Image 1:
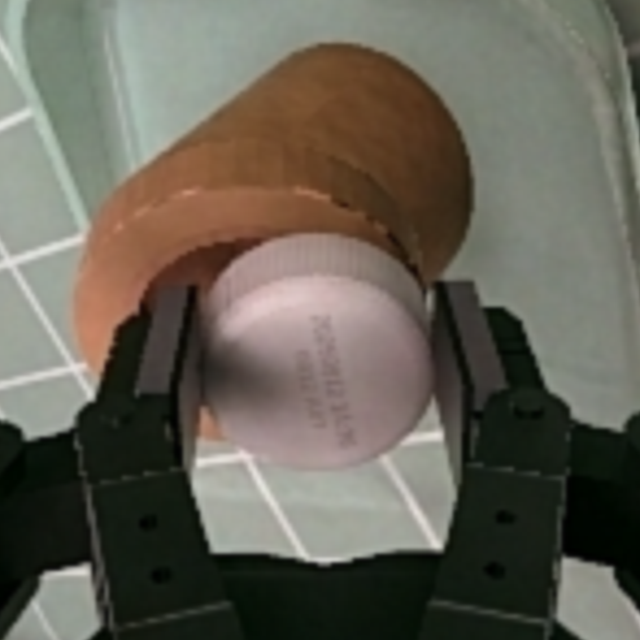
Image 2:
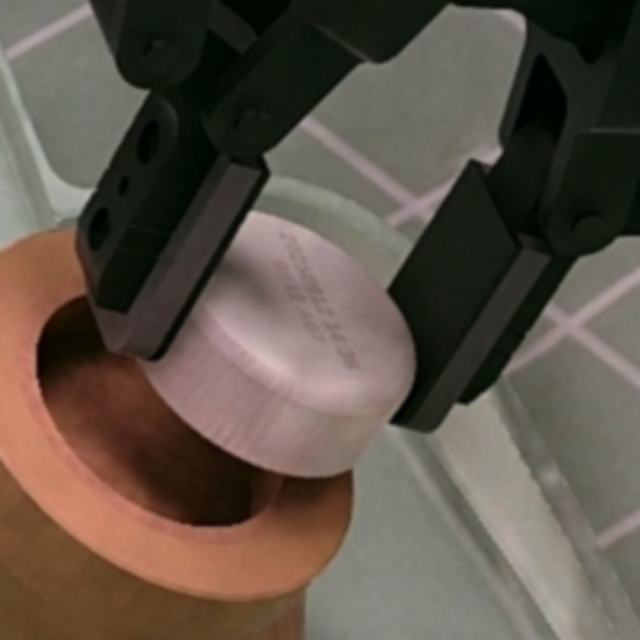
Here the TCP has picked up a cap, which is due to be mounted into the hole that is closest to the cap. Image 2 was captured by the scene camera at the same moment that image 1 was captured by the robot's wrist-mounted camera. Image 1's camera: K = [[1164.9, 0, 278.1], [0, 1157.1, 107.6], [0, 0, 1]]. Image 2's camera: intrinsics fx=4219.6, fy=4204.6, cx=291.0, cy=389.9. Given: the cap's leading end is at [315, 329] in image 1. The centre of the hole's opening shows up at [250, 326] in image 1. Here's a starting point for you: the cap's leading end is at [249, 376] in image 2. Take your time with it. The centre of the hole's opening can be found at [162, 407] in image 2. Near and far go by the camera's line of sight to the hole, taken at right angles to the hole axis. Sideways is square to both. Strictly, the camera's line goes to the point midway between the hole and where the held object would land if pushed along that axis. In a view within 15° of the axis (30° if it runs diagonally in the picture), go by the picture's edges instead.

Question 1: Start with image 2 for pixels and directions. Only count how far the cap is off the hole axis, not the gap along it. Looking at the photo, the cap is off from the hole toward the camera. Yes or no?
No

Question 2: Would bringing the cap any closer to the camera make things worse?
No

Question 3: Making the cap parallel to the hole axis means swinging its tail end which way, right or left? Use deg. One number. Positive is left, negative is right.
-5

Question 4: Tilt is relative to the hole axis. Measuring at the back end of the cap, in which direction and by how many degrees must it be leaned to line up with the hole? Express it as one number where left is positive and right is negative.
-5°

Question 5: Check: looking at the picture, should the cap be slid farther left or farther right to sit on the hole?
Farther left

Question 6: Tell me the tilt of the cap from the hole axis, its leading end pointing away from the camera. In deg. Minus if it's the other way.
-6
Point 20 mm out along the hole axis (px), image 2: [232, 328]
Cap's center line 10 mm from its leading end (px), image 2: [282, 330]
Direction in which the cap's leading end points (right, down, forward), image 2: [-0.49, 0.69, 0.53]
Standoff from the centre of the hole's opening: 0.0062 m
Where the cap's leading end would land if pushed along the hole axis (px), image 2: [227, 400]
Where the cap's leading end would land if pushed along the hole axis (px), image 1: [314, 305]
